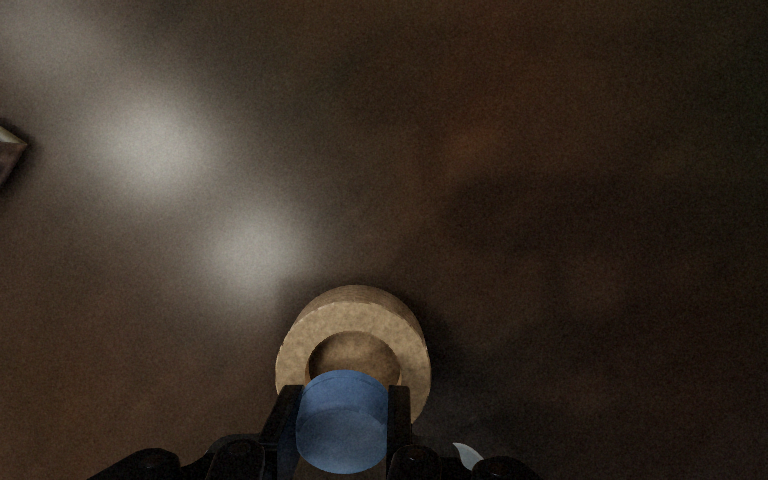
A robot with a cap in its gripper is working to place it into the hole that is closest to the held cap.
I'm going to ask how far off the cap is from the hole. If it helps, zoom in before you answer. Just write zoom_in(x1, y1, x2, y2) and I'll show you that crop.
zoom_in(280, 280, 480, 480)
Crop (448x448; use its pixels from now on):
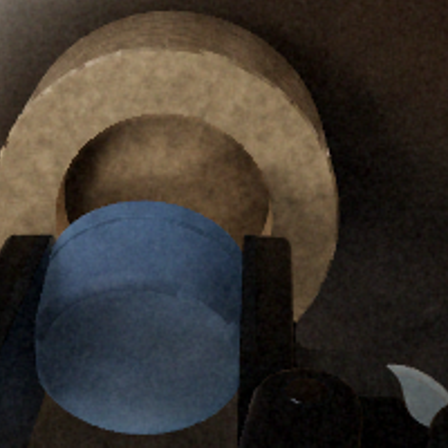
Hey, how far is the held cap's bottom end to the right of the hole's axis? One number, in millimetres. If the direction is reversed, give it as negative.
-1.0
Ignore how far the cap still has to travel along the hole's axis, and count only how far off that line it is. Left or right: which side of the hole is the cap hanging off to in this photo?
left
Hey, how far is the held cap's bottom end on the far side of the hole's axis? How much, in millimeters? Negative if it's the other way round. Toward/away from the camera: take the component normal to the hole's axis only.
+1.9
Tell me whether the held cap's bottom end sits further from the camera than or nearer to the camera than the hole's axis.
Further
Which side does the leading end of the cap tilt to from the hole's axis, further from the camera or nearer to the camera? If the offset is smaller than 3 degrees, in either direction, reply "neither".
Nearer
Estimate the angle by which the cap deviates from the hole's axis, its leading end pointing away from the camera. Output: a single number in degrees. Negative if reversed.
-17
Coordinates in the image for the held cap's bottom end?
(148, 279)
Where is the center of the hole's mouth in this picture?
(163, 217)
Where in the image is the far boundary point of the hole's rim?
(148, 318)
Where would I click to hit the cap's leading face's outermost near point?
(161, 199)
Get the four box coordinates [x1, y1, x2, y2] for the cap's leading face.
[46, 198, 249, 353]
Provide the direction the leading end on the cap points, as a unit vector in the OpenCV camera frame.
[0.02, -0.42, 0.91]
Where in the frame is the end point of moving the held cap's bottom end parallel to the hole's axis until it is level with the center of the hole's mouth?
(156, 227)
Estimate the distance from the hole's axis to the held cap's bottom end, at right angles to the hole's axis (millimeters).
2.2
